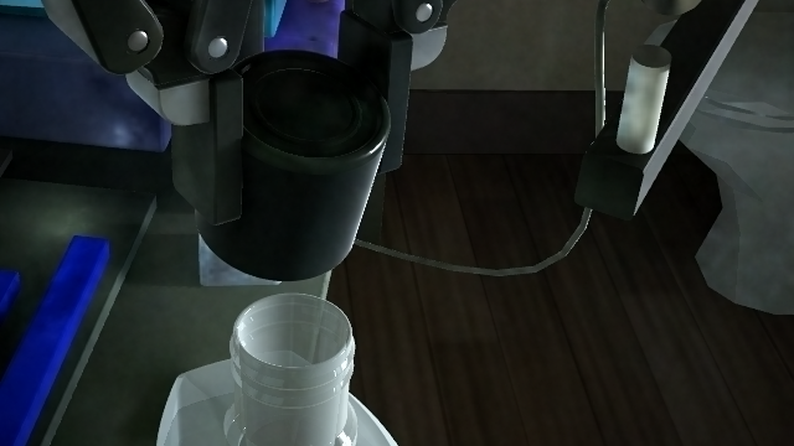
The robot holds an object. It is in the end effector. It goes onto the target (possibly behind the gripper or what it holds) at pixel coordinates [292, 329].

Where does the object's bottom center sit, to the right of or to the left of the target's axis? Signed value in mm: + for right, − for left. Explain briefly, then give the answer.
Bottom at (275, 220), target at (292, 329)
Gap along the axis ≈ 49.2 mm
Pushed straight on, it lands at (272, 364)
Its miss has a component of 19.0 px left
Scale that way ≈ 3.54 px/mm
Offset = 19.0 / 3.54 = 5.4 mm
Final answer: -5.4
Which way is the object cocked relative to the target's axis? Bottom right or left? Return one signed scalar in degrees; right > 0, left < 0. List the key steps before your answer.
Bottom at (275, 220)
30 mm back along its center line: (297, 135)
If it were straight, that would be at (277, 119)
The difference has a component of 20.1 px right
At about 4.2 px/mm, that's 20.1 / 4.2 = 4.8 mm
Its back end leans asin(4.8 / 30) = 9° that way, so its bottom points left
Final answer: -9
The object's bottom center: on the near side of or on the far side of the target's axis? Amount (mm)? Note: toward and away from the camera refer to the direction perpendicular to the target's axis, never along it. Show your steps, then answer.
Bottom at (275, 220), target at (292, 329)
Gap along the axis ≈ 49.2 mm
Pushed straight on, it lands at (272, 364)
Its miss has a component of 35.8 px to the near side
Scale that way ≈ 2.33 px/mm
Offset = 35.8 / 2.33 = 15.4 mm
Final answer: Near side, 15.4 mm
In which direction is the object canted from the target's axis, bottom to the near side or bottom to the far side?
Far side
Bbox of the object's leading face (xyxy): [195, 163, 354, 283]
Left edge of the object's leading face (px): (194, 209)
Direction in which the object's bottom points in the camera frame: [-0.24, 0.67, 0.70]
